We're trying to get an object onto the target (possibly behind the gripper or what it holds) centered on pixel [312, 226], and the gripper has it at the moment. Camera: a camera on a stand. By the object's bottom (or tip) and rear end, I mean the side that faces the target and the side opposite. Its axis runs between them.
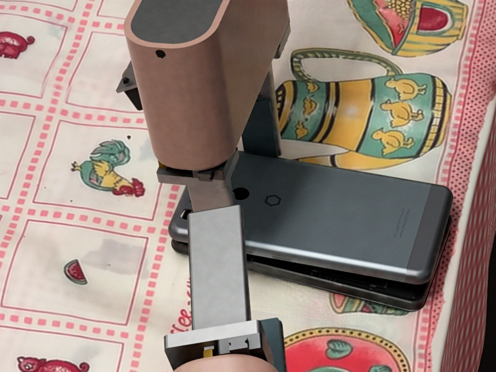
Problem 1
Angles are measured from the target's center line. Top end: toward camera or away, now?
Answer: away
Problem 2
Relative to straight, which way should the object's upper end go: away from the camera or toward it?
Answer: Its upper end should go toward the camera.
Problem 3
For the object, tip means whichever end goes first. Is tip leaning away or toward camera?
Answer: toward
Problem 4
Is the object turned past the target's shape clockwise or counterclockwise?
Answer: counterclockwise
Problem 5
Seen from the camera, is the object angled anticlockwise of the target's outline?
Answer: Yes
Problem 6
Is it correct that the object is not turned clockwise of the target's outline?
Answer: Yes
